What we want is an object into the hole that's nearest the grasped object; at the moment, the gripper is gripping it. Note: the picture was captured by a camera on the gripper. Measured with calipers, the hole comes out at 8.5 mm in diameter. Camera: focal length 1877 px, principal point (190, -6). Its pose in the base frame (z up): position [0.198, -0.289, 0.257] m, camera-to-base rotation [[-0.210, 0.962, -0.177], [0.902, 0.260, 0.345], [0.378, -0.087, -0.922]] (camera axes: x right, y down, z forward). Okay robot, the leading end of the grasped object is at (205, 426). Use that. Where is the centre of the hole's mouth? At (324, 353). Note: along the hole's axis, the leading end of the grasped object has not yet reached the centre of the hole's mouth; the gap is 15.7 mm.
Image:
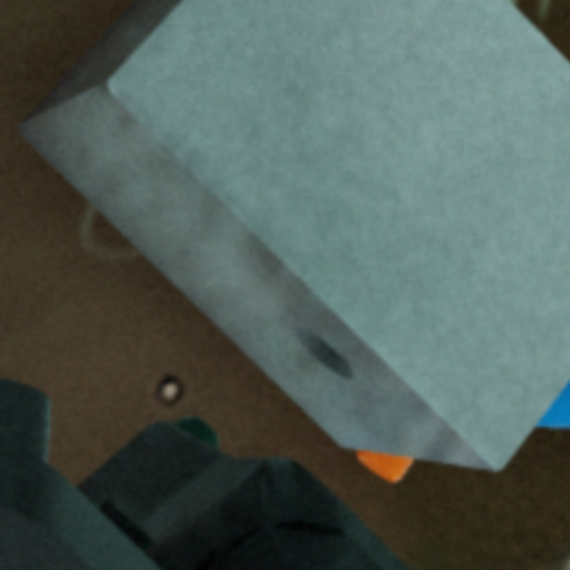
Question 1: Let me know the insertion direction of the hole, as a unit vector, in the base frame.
[-0.86, 0.51, 0.00]
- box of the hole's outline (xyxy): [294, 327, 354, 379]

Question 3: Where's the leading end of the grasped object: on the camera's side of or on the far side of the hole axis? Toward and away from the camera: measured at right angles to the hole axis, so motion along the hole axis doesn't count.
camera's side
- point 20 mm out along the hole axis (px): (209, 493)
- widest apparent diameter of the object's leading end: 54 px
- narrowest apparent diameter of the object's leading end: 12 px

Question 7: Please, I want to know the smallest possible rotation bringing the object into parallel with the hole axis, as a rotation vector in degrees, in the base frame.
[2, 3, -1]
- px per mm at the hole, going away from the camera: 2.1
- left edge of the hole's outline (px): (294, 328)
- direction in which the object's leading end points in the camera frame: [0.61, -0.69, 0.38]

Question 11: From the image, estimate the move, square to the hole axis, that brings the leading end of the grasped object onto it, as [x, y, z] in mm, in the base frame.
[3.1, 5.2, -2.1]
